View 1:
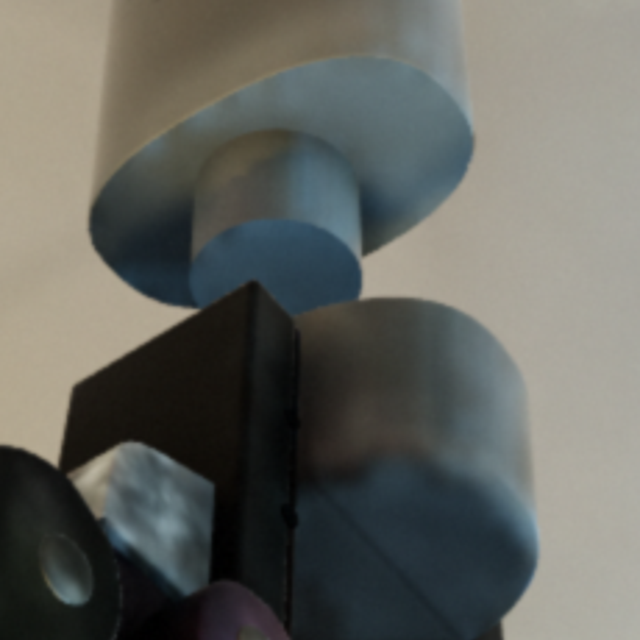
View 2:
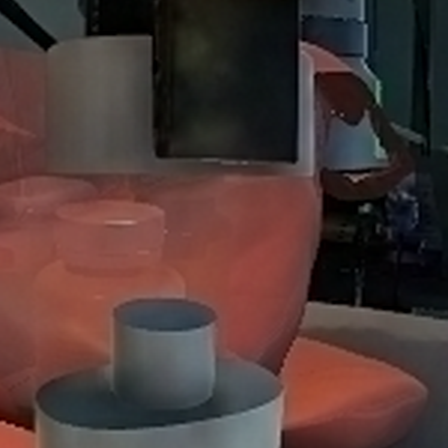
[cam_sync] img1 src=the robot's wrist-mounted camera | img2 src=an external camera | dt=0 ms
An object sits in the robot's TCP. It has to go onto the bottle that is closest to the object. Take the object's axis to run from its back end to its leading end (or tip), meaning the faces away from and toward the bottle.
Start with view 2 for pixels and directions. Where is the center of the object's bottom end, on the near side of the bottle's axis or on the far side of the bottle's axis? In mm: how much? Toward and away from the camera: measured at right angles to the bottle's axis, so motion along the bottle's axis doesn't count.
1.5 mm to the far side
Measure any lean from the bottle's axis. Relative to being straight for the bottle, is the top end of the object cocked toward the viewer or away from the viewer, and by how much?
Away from the viewer, 8°
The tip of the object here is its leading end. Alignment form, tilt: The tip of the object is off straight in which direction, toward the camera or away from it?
The tip is off straight by 8° toward the camera.
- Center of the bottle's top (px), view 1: (276, 282)
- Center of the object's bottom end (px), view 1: (298, 448)
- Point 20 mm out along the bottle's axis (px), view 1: (275, 429)
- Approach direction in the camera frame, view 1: [-0.01, -0.74, 0.67]
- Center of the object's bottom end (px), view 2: (183, 173)
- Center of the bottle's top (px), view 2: (164, 313)
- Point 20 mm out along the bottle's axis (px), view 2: (167, 198)
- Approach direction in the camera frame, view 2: [-0.01, 0.94, 0.35]
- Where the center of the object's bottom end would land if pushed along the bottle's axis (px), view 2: (178, 311)
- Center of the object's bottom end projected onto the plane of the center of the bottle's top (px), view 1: (296, 269)
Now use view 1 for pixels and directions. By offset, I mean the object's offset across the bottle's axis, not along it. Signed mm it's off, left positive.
-2.1 mm
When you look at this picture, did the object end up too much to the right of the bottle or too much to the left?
right
